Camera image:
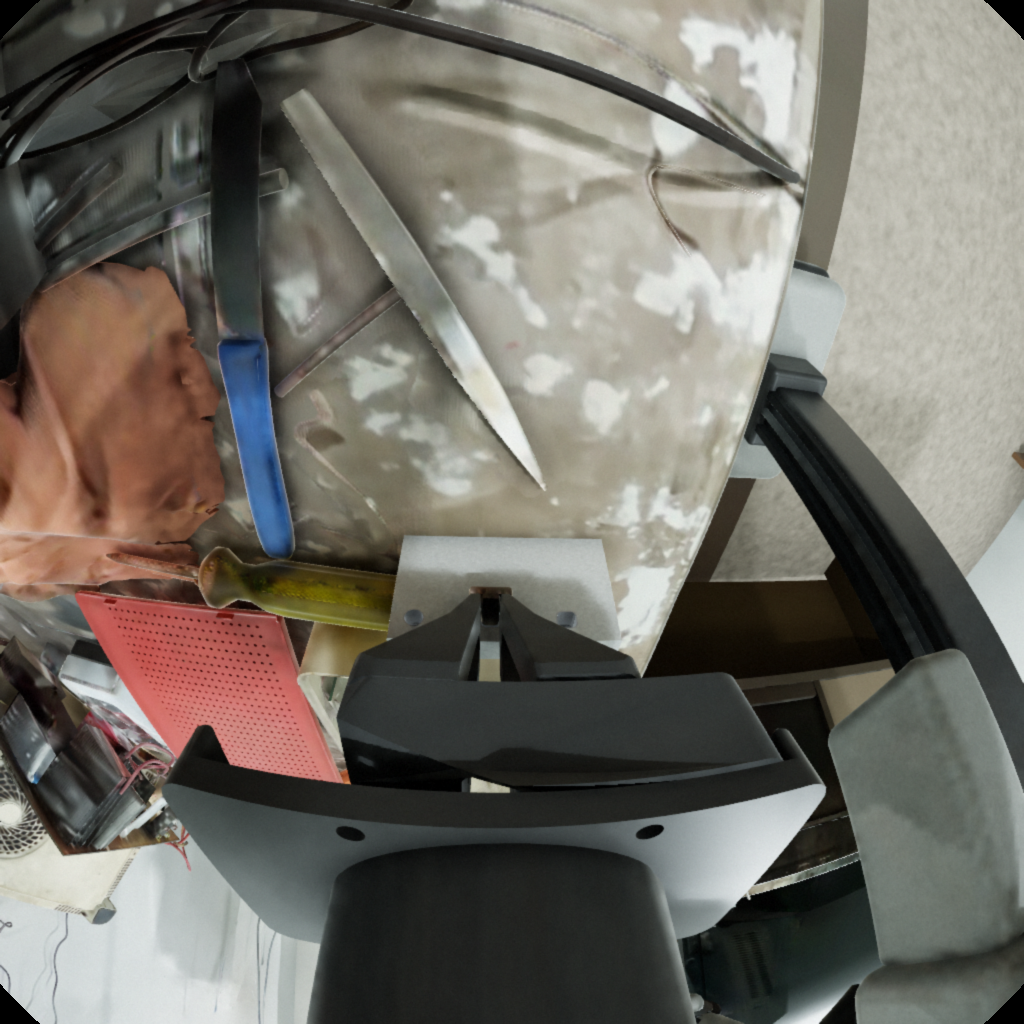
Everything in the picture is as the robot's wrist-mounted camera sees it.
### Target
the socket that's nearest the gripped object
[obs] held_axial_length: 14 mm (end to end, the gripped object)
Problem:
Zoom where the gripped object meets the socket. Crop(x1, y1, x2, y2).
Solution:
crop(440, 560, 540, 660)
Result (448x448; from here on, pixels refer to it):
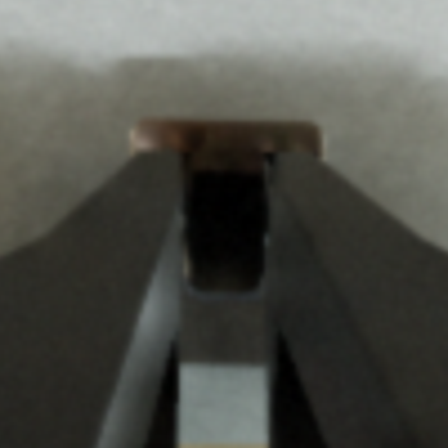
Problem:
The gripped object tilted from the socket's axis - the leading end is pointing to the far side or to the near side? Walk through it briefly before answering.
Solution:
If it were straight, the gripped object would be seen about 34° from end-on
It's seen about 42° from end-on
Its back end leans 42 - 34 = 8° to the far side, so its leading end points to the near side
Answer: near side
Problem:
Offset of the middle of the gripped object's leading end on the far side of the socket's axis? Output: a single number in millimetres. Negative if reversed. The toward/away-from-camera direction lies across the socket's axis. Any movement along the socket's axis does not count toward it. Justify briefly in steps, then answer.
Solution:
Leading end at (223, 271), socket at (226, 265)
Gap along the axis ≈ 6.4 mm
Pushed straight in, it lands at (222, 317)
Its miss has a component of 52.0 px to the near side
Scale that way ≈ 10.5 px/mm
Offset = 52.0 / 10.5 = 5.0 mm
Answer: -5.0
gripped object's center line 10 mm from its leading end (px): (227, 180)
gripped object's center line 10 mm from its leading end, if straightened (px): (226, 194)
